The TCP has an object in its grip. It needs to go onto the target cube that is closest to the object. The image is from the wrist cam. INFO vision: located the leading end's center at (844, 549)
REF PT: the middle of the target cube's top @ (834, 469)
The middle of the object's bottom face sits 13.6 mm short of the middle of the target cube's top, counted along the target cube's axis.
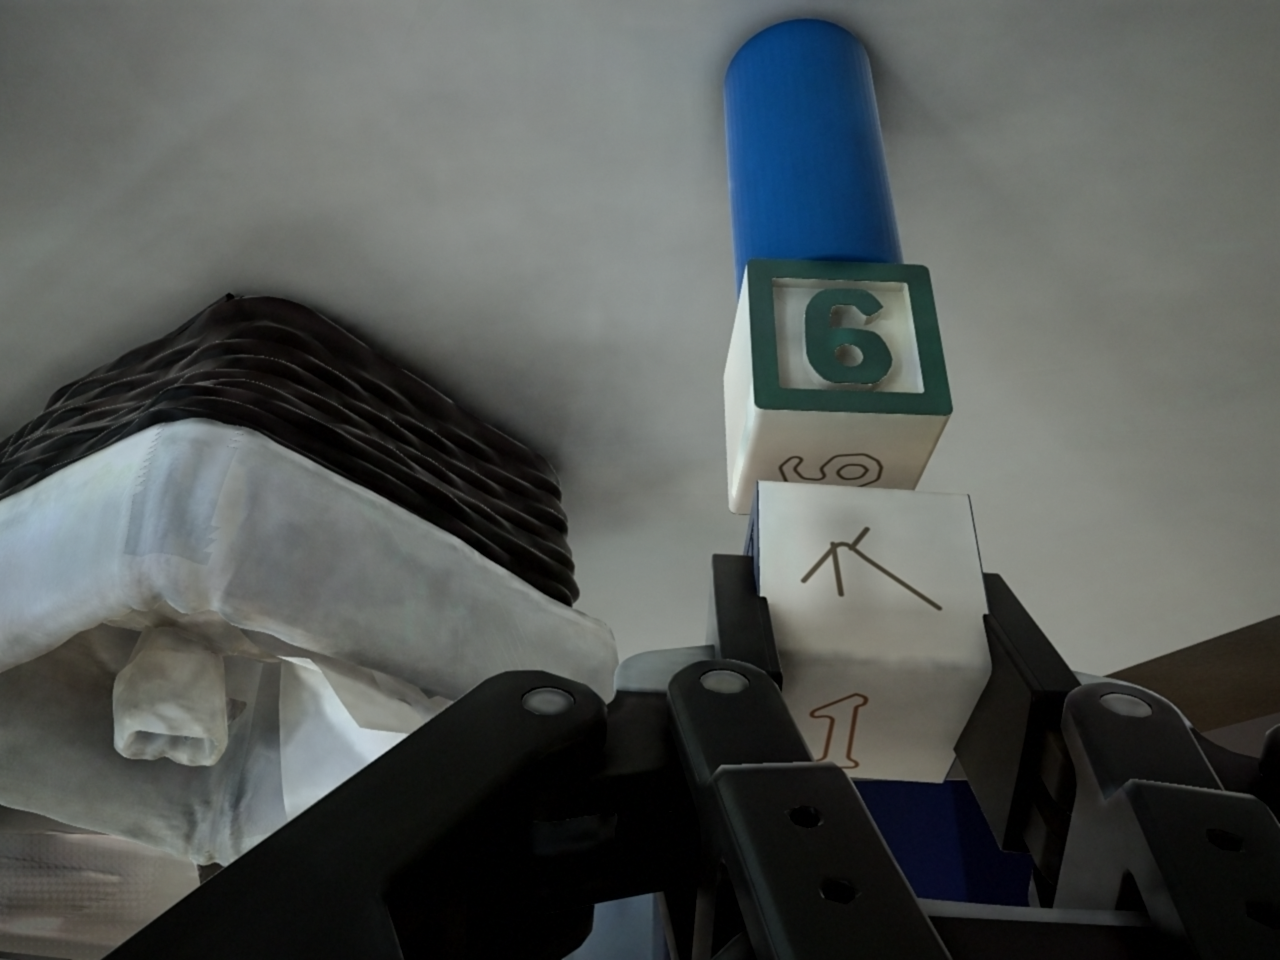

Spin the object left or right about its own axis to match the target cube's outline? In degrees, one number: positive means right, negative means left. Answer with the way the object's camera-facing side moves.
1

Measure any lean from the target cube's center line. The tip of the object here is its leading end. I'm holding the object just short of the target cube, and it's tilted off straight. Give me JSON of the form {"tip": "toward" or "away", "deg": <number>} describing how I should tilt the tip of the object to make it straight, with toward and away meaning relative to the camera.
{"tip": "toward", "deg": 11}

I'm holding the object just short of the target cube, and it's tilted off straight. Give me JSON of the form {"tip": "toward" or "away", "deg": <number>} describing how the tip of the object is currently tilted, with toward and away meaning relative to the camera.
{"tip": "away", "deg": 11}

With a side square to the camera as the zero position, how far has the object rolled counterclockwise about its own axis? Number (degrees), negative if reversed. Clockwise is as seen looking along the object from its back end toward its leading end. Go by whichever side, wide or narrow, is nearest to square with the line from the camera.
-14

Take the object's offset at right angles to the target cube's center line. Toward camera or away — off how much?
1.6 mm away from the camera.

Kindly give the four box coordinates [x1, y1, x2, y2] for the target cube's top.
[728, 409, 955, 520]

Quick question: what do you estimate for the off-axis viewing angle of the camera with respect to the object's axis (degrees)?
51 deg

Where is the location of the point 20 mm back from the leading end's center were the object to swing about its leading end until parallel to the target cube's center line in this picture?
(856, 673)

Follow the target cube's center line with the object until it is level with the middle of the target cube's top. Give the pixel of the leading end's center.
(836, 474)
